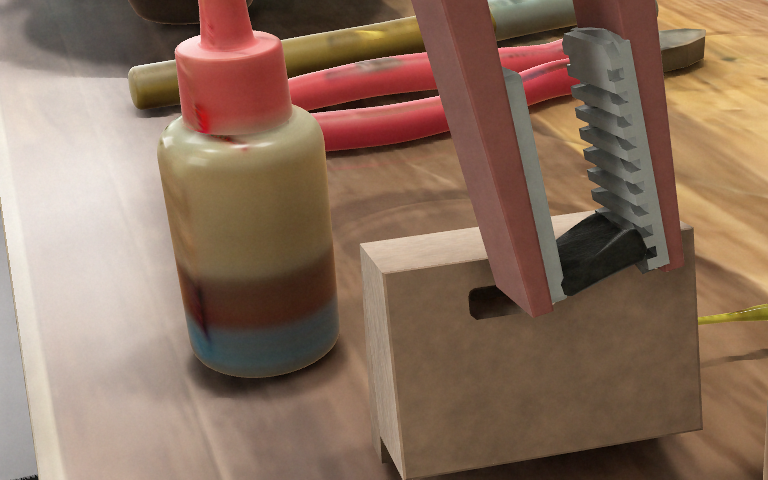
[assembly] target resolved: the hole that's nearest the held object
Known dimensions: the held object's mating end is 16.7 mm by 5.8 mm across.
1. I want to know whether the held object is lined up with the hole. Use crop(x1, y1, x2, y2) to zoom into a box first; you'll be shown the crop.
crop(390, 40, 700, 350)
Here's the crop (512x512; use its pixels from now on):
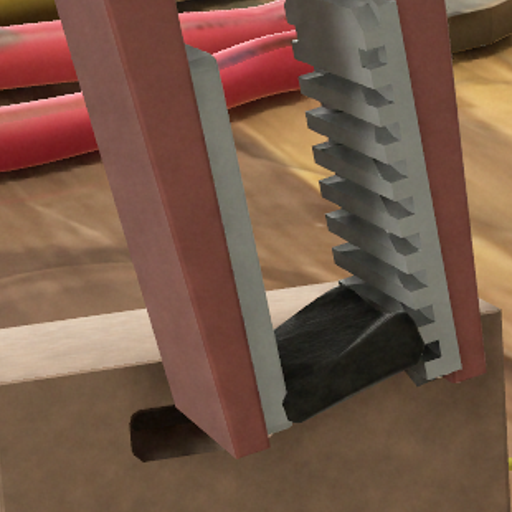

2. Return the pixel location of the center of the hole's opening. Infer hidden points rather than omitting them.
(201, 427)

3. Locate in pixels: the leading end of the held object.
(290, 334)

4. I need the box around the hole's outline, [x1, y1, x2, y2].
[128, 390, 273, 464]

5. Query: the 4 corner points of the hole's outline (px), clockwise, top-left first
(128, 411), (270, 390), (273, 442), (132, 464)

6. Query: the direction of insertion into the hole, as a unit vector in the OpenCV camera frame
[-0.19, -0.21, 0.96]

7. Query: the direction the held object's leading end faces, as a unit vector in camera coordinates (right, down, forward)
[-0.17, -0.20, 0.97]

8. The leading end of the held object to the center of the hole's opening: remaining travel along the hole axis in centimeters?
1.08 cm

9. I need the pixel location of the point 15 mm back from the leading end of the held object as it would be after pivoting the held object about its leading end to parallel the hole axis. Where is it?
(334, 365)

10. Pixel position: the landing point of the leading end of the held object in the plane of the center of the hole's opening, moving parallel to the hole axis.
(260, 314)

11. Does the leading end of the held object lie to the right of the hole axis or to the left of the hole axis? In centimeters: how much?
0.69 cm right

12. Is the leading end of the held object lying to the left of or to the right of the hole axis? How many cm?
0.69 cm right

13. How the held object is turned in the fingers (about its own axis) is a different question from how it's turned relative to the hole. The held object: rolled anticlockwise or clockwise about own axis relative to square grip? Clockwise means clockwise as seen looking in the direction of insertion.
Anticlockwise

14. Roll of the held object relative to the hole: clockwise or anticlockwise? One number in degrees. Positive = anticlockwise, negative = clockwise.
19.9

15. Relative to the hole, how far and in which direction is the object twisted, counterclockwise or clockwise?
It's twisted 19.9° counterclockwise.

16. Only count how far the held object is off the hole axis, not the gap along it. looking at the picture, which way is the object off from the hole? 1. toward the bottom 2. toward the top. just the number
2

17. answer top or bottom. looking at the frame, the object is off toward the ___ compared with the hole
top
